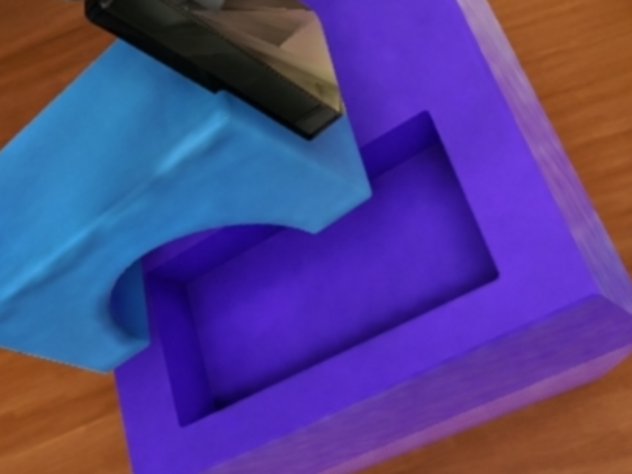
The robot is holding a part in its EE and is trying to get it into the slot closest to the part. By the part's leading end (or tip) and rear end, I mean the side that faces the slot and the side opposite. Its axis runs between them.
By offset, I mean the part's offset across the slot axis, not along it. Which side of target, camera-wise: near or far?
Far.
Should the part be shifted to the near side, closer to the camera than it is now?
Yes
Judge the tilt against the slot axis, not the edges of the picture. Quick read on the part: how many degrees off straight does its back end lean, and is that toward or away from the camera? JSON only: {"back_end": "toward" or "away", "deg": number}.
{"back_end": "away", "deg": 11}
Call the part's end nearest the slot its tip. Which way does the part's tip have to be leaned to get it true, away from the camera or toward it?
Away
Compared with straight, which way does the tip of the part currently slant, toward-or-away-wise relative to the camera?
Toward the camera
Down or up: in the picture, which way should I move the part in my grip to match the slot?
down
